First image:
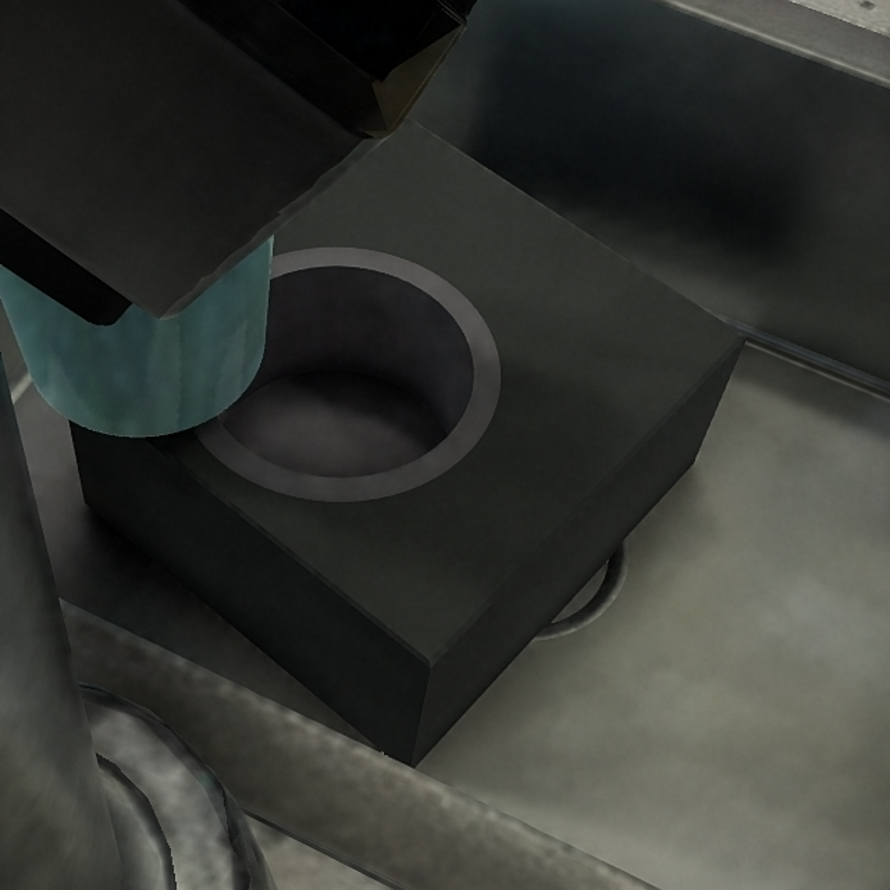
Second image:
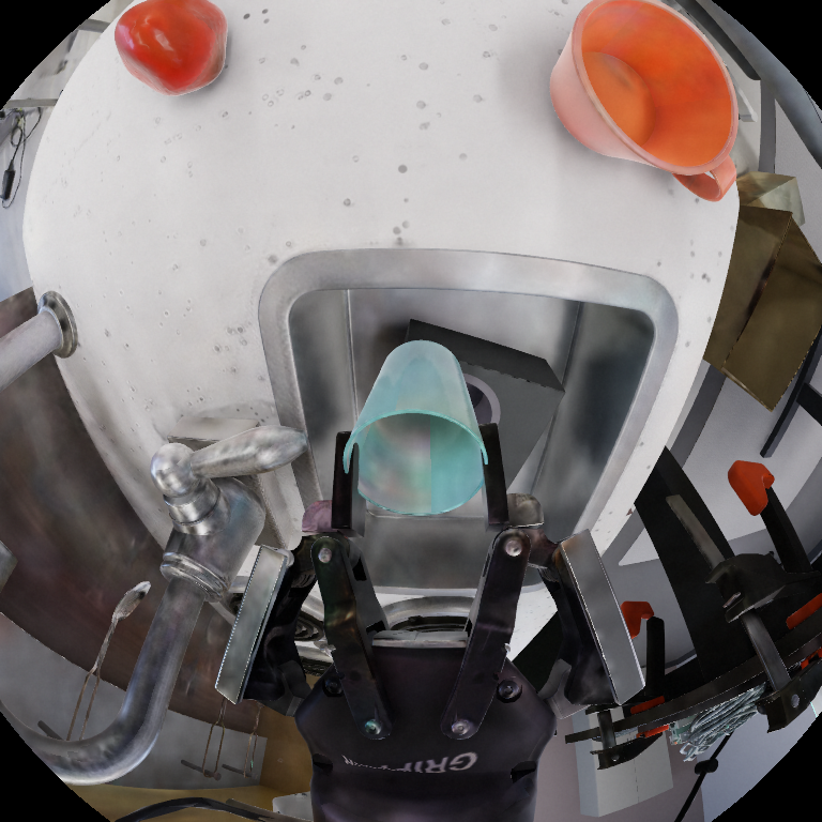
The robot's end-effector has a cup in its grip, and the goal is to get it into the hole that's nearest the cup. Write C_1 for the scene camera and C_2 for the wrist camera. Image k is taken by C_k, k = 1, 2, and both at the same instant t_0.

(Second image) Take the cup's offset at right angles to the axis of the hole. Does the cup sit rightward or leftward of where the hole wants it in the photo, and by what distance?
Leftward, 13.6 mm

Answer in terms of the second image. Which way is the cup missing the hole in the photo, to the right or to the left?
It's missing it to the left.

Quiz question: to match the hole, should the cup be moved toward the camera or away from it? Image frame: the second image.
Away from it
